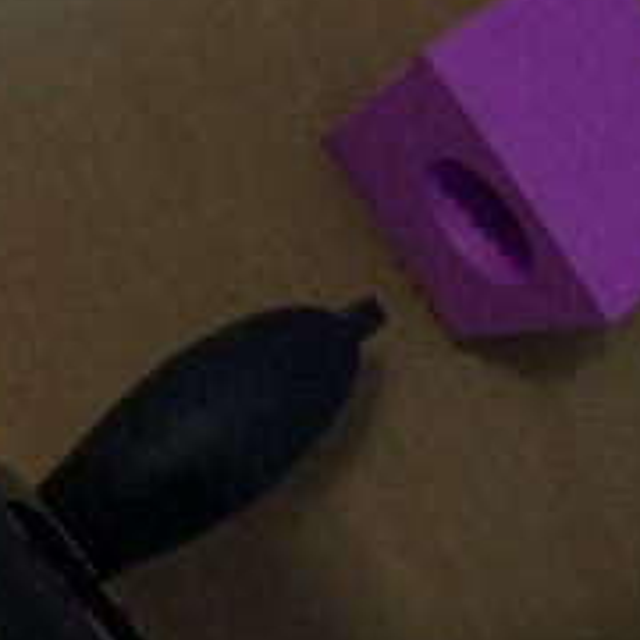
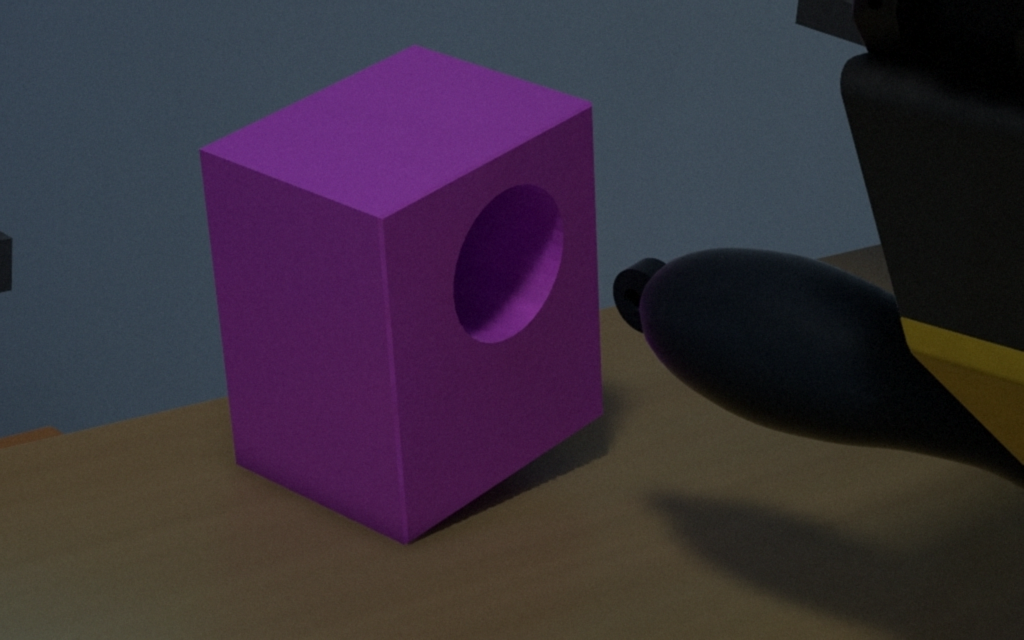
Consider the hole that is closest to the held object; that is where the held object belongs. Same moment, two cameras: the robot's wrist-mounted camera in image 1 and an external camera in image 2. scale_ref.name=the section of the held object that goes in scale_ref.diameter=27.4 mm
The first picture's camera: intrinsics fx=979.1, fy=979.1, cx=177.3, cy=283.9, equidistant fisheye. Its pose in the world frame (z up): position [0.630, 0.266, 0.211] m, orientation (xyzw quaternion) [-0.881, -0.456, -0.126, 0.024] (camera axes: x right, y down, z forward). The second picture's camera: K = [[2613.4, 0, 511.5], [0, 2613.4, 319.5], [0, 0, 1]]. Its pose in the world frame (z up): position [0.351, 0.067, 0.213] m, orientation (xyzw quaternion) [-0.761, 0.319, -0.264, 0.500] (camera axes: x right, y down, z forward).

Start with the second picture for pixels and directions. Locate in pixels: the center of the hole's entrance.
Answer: (509, 263)
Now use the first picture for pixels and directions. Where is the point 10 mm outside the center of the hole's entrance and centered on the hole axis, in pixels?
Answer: (438, 255)
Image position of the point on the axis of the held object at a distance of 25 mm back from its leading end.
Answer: (264, 391)
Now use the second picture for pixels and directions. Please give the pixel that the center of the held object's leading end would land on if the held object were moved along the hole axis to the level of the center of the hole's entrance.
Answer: (506, 243)
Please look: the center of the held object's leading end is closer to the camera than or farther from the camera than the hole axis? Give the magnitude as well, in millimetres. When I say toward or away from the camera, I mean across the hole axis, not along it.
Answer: 3.1 mm closer
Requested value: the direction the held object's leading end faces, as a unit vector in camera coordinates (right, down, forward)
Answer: [-0.74, -0.26, 0.62]
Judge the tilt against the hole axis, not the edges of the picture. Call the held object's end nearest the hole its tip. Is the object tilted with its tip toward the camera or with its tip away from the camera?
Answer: It's tilted 2° with its tip away from the camera.
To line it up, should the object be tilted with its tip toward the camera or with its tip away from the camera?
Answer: Tilt it 2° with its tip toward the camera.
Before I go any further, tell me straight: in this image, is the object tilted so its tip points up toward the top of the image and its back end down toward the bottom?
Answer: No
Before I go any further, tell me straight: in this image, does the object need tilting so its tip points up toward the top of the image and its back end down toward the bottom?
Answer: Yes
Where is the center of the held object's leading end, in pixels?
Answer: (622, 287)
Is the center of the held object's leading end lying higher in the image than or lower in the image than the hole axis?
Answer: Higher
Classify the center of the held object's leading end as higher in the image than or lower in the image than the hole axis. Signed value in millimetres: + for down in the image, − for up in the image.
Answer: -3.2
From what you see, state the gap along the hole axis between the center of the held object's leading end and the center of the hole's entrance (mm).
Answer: 26.4
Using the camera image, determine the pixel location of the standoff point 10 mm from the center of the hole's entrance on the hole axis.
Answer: (552, 280)
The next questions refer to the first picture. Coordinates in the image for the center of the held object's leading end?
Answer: (377, 304)
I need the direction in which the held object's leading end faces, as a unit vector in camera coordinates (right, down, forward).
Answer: [0.80, -0.57, 0.20]
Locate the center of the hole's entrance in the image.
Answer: (477, 224)
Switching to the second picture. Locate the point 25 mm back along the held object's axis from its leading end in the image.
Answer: (738, 326)
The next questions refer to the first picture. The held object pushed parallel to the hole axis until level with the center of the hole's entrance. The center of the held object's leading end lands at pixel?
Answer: (485, 218)
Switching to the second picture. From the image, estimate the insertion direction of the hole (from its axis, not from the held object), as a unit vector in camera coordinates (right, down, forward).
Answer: [-0.75, -0.30, 0.59]
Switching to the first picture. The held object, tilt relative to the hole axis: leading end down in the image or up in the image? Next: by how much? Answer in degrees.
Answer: 0°
